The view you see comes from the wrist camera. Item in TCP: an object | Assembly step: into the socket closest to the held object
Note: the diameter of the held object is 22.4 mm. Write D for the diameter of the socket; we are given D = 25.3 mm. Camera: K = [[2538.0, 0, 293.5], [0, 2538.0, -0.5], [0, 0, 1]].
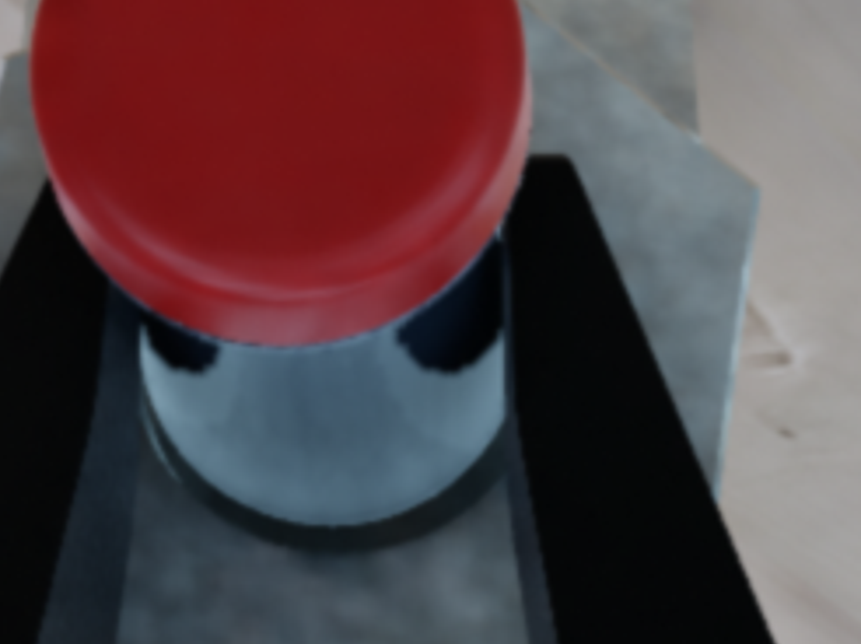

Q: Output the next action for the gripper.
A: It's lined up and straight, so slide it straight in.
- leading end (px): (332, 335)
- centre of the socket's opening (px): (337, 339)
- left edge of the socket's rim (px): (127, 339)
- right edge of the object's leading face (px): (521, 333)
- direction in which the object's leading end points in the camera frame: [0.05, 0.29, 0.96]

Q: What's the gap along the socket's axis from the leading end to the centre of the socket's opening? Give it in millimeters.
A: Hard to tell from nearly end-on: roughly 0 to 16 mm. A look from the side would help.
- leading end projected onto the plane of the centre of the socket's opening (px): (332, 341)
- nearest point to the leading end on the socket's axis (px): (337, 333)
